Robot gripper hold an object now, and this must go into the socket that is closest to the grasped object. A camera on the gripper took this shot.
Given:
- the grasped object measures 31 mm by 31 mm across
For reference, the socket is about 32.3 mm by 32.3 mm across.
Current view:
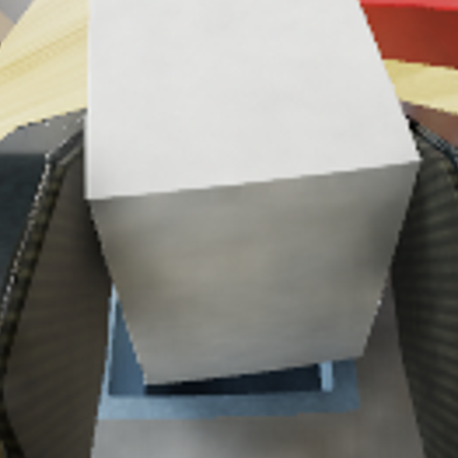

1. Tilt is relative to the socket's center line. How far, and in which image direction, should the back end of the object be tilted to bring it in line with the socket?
3° to the left
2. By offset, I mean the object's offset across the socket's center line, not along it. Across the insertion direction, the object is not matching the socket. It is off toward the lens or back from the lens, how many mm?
Back from the lens, 1 mm.
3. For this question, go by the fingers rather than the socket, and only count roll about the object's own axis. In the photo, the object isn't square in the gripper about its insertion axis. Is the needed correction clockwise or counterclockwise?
Clockwise
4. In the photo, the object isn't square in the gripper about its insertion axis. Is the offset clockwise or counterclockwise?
Counterclockwise
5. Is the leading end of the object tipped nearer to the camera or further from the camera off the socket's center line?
further
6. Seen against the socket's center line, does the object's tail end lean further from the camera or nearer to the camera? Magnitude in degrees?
nearer, 2°
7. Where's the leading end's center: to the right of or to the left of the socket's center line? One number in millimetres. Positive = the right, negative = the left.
4
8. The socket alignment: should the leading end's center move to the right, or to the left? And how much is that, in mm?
left, 4 mm
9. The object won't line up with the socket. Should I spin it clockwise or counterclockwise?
Spin it 7° clockwise.
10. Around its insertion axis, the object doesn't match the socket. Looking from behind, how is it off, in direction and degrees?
Counter-clockwise by 7°
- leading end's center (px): (240, 280)
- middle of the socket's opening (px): (219, 299)
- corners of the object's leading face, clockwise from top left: (134, 209), (320, 188), (362, 357), (146, 385)
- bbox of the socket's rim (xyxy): [107, 210, 333, 396]
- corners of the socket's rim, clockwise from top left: (124, 219), (315, 210), (333, 389), (107, 396)
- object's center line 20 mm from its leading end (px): (238, 204)
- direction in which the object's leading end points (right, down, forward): [0.01, 0.70, 0.71]
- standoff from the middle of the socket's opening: 2 mm
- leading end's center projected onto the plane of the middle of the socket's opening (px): (241, 288)
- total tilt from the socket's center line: 4°
